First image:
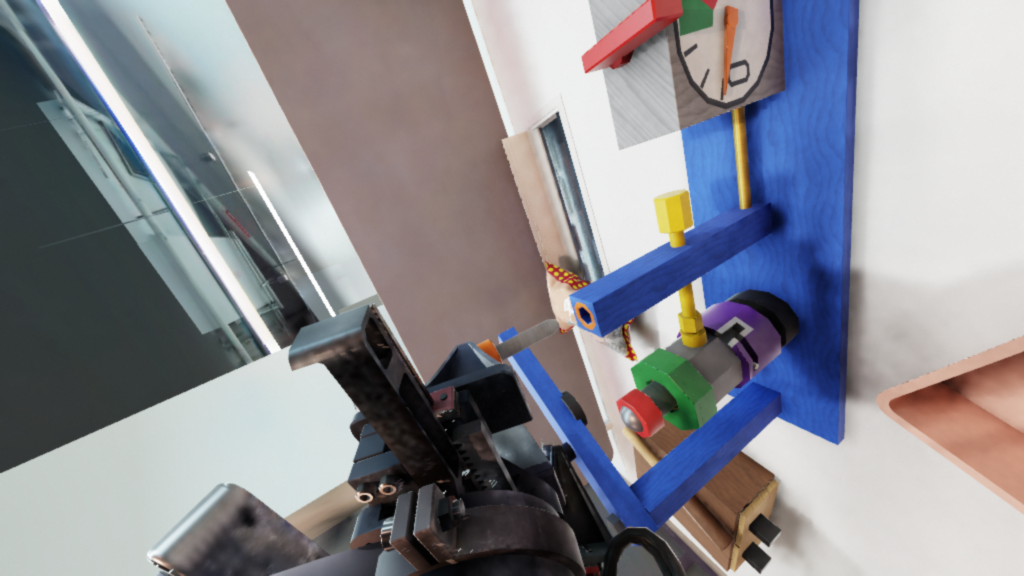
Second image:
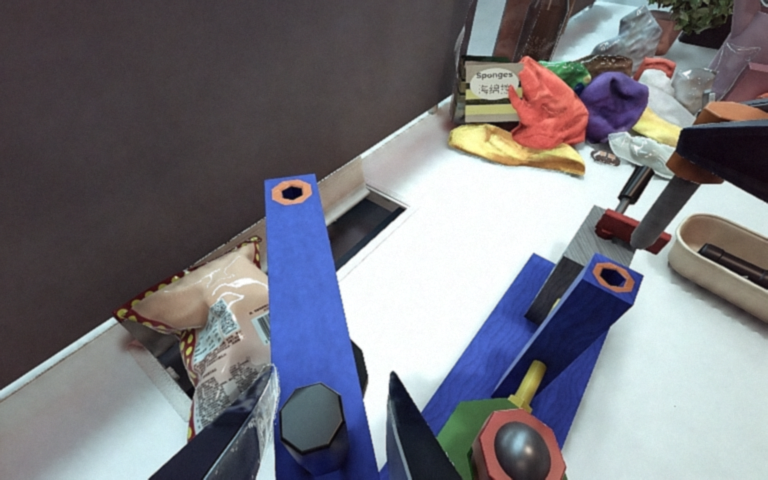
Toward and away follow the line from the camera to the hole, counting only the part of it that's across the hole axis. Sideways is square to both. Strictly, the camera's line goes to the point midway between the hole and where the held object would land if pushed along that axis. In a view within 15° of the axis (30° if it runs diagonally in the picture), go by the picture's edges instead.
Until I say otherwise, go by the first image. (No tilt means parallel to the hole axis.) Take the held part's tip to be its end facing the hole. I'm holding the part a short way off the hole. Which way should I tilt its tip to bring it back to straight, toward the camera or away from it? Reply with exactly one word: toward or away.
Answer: away
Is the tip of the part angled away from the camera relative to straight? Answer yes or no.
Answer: no
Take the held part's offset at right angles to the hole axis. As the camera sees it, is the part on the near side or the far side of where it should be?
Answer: the near side
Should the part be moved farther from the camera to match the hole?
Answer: Yes
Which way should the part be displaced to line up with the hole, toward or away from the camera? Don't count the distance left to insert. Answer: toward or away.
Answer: away
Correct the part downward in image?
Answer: Yes
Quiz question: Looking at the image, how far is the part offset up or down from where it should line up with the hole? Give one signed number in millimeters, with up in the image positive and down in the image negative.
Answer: +4.6 mm
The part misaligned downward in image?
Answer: No
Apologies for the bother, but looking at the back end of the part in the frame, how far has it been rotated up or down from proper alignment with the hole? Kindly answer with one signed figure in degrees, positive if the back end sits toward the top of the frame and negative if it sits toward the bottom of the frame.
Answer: +2.1°
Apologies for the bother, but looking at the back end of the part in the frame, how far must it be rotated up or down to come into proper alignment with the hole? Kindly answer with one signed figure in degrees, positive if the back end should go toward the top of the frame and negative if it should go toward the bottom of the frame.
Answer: -2.1°
